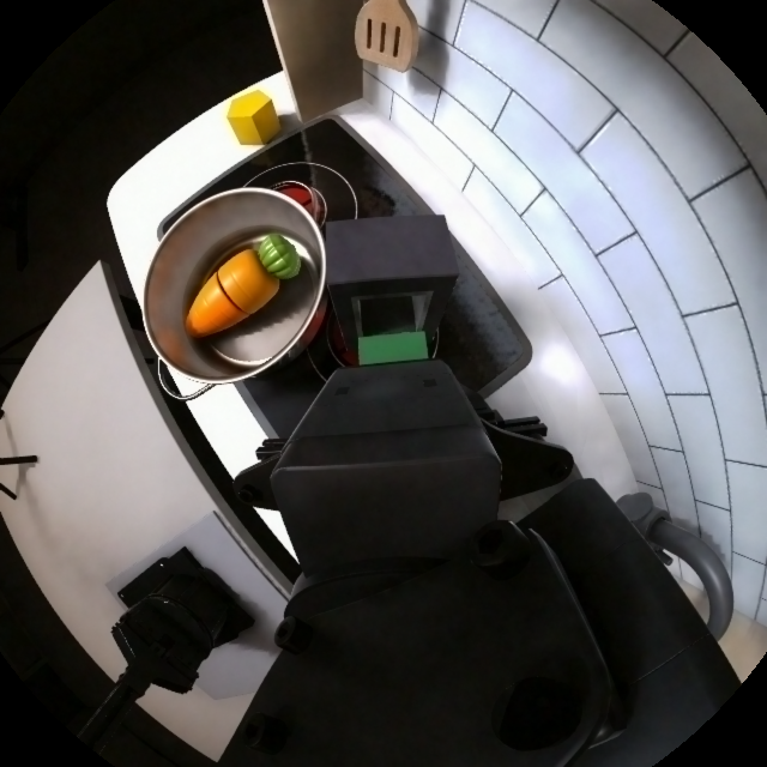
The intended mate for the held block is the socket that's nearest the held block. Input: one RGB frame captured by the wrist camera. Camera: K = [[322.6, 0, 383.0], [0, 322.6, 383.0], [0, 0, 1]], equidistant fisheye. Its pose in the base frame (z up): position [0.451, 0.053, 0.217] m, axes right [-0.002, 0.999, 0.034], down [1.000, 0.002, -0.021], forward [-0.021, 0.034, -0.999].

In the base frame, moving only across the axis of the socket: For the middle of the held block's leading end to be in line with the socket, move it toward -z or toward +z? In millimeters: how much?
+z, 4 mm
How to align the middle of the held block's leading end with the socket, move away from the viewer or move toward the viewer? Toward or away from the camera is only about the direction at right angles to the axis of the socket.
toward
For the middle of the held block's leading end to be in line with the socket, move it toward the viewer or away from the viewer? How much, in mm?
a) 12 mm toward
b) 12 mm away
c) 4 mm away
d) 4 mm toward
d
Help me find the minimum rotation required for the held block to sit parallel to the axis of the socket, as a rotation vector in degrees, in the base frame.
[-1, 9, 2]
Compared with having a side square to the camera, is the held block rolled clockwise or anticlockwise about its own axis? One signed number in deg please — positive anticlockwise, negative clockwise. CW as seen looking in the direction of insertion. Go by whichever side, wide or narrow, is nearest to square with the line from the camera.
1
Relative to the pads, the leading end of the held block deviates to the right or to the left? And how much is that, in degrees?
Hard to tell from this view: probably between 11° left and 29° right. I'd look again from closer, or from another side.
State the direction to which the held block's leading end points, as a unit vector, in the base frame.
[-0.93, -0.05, -0.37]
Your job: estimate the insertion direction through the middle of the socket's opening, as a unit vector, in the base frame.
[-0.97, -0.09, -0.22]
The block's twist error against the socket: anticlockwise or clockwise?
The twist error is anticlockwise.
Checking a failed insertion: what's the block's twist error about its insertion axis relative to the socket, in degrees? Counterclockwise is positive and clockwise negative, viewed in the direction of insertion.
5°
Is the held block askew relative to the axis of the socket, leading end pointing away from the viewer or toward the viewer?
away
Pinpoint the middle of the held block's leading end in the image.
(394, 355)
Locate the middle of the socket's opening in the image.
(391, 317)
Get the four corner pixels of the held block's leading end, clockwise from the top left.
(358, 337), (425, 330), (423, 369), (370, 374)
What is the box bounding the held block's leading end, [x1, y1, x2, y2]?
[358, 330, 425, 374]
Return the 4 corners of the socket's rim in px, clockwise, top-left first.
(357, 300), (426, 295), (417, 331), (362, 336)
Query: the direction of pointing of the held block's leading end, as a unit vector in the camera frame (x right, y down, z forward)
[-0.06, -0.92, 0.38]
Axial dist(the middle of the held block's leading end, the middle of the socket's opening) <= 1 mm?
no
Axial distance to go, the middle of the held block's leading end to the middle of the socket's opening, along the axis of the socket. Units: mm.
16 mm
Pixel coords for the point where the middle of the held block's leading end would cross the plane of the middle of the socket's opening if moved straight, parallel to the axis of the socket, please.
(390, 321)
